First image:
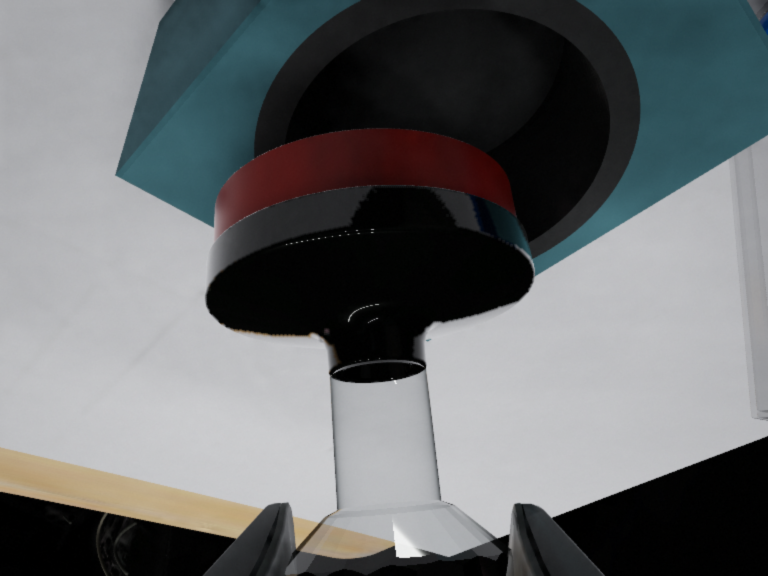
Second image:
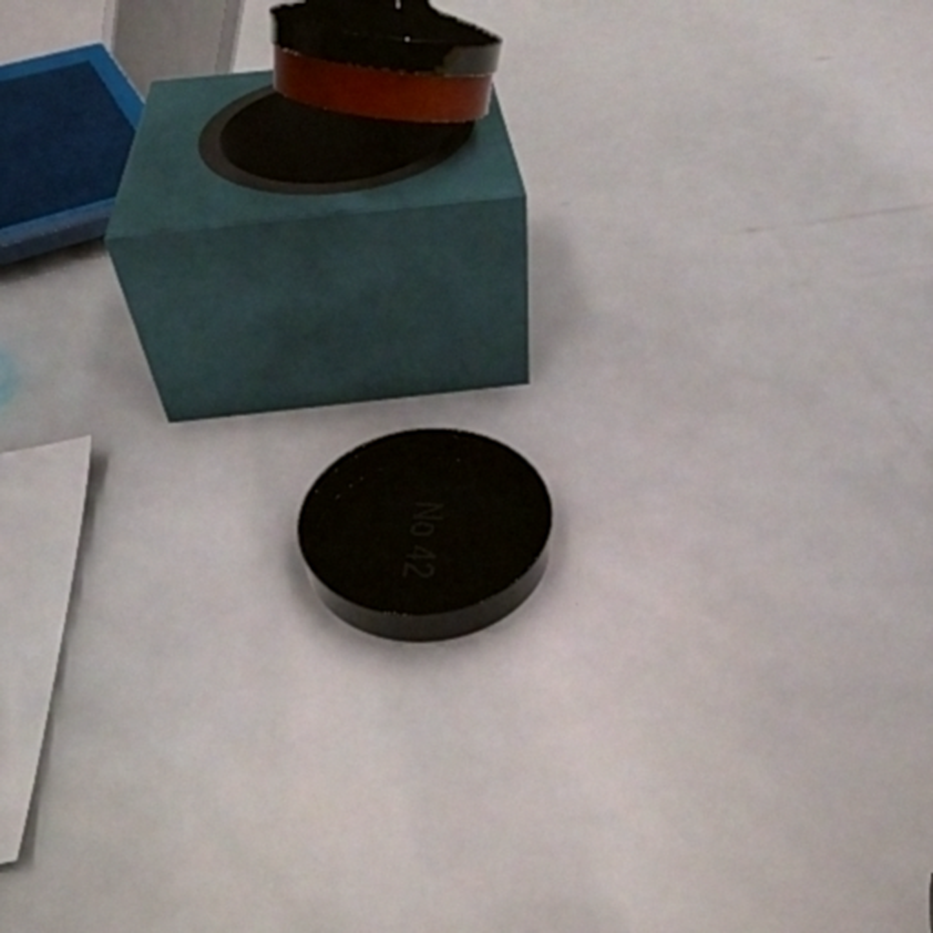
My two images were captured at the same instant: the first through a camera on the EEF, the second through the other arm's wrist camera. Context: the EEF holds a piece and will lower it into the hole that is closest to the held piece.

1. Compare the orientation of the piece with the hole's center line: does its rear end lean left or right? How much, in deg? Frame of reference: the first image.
left, 1°

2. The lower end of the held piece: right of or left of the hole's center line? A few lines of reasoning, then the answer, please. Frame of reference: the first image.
Leading end at x=364, y=214, hole at x=446, y=164
Gap along the axis ≈ 10.3 mm
Pushed straight in, it lands at x=361, y=174
Its miss has a component of 85.5 px left
Scale that way ≈ 5.57 px/mm
Offset = 85.5 / 5.57 = 15.4 mm
Answer: left

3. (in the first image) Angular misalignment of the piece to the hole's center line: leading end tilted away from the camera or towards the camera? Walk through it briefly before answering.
If it were straight, the piece would be seen about 44° from end-on
It's seen about 62° from end-on
Its rear end leans 62 - 44 = 18° away from the camera, so its leading end points towards the camera
Answer: towards
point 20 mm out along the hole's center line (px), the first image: x=463, y=245
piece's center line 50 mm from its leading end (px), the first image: x=391, y=526
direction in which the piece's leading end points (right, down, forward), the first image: [-0.09, -0.93, 0.36]
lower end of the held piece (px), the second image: x=381, y=97
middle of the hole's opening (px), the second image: x=337, y=126
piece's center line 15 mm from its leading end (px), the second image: x=387, y=27
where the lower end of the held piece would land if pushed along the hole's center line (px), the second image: x=386, y=139

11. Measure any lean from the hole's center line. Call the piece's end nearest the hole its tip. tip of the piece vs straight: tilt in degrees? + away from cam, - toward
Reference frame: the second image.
-13°
